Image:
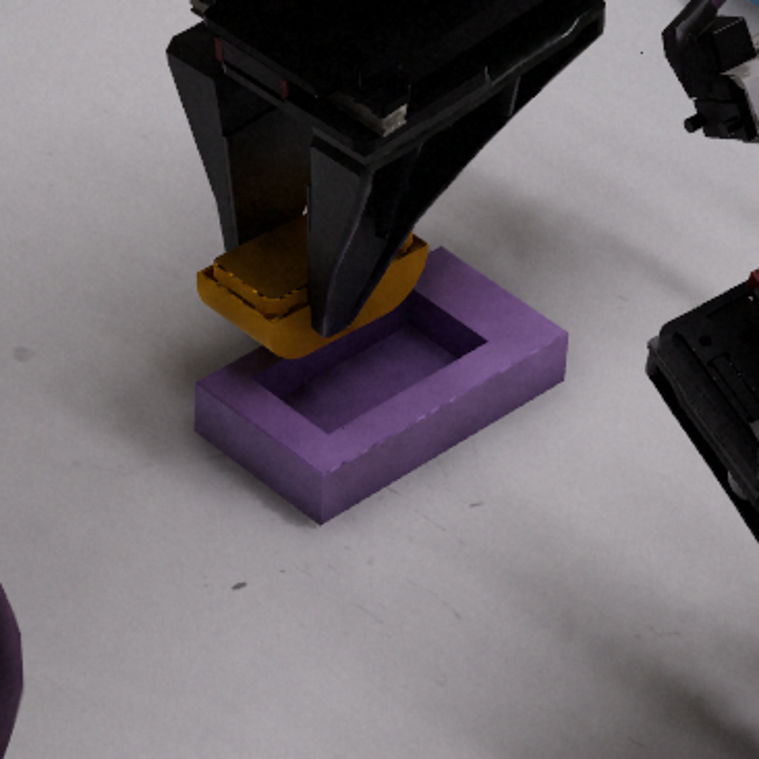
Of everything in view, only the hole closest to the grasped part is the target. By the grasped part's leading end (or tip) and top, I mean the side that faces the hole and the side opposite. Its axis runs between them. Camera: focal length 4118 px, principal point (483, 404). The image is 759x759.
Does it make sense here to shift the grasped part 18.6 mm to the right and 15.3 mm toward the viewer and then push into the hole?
Not yet. Tilt the grasped part's top 2° toward the viewer, pivoting on its leading end. Then make that move, and guide it straight in.

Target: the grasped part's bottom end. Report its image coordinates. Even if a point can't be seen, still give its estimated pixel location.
(309, 309)

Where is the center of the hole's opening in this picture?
(370, 359)

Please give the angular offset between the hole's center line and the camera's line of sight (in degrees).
50

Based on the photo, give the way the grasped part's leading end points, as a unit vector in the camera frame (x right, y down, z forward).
[-0.09, 0.79, 0.61]

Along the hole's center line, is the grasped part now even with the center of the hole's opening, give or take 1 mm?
No

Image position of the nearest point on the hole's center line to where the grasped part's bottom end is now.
(371, 345)

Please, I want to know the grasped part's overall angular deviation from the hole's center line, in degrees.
3
